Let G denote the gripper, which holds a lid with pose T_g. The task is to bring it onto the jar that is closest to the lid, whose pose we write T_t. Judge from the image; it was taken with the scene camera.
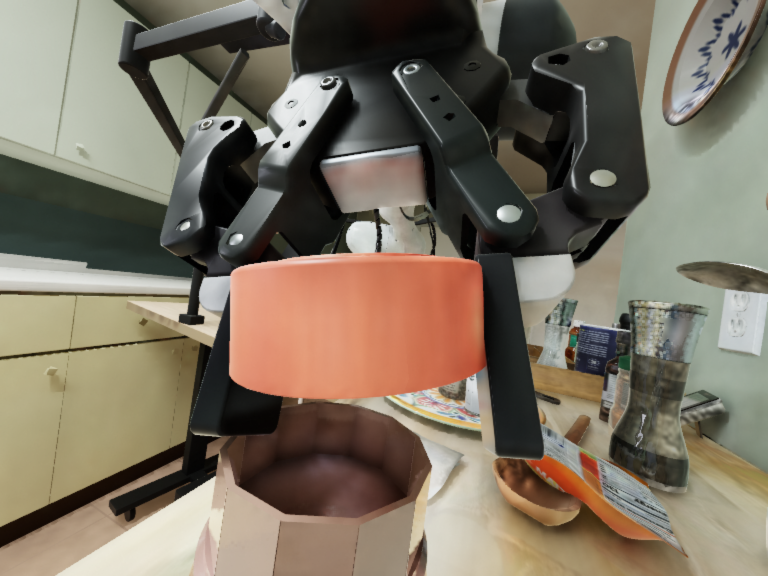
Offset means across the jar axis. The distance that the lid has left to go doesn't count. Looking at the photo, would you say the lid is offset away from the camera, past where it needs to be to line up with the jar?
No

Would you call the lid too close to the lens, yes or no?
Yes

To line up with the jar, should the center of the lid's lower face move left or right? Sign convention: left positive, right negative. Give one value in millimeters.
4.5

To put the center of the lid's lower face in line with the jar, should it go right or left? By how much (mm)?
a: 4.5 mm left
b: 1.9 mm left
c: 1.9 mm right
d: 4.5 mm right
a
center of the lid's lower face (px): (363, 353)
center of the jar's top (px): (332, 442)
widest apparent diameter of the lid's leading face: 259 px
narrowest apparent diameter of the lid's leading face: 64 px
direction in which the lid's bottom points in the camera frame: [0.04, 1.00, -0.01]
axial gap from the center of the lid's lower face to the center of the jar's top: 23.6 mm
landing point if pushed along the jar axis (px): (349, 453)
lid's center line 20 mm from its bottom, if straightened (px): (375, 269)
